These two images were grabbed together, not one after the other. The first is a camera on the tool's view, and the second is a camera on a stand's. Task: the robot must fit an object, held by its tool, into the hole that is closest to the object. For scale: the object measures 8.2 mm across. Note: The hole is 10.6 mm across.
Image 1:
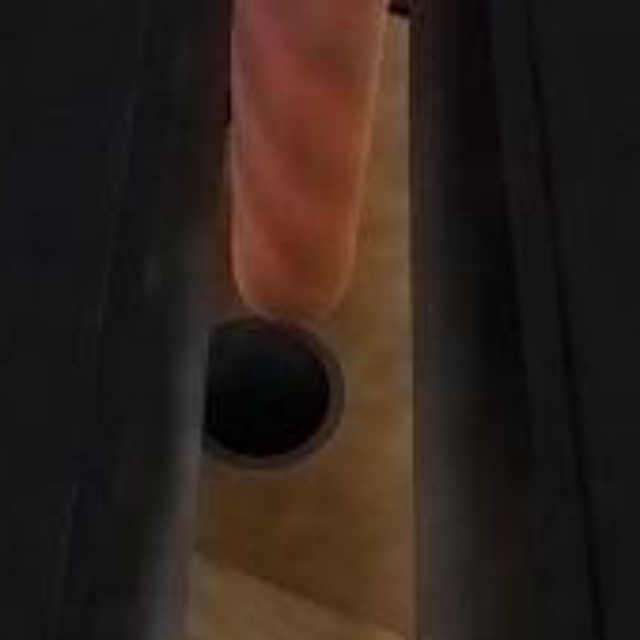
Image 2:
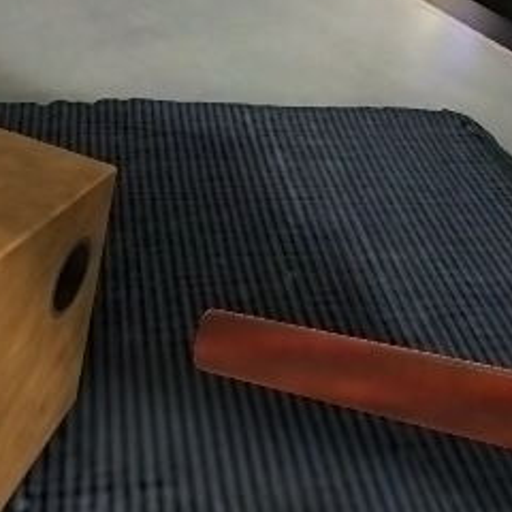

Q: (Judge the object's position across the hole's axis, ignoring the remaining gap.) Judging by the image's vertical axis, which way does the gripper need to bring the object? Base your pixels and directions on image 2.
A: Up
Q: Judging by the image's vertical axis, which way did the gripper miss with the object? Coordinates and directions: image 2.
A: Down
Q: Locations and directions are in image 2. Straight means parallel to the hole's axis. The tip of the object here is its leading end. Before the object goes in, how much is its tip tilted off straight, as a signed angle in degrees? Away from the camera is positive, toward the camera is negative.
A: +13°
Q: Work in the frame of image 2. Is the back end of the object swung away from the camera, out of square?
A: No
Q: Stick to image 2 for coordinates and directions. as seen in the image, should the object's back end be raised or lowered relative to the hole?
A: it should be lowered.
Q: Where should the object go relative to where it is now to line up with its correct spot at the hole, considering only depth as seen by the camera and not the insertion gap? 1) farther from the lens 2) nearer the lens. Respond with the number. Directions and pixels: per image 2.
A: 1
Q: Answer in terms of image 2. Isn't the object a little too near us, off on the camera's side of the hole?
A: Yes
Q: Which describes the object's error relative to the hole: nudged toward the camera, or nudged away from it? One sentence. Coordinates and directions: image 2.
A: It's nudged toward the camera.
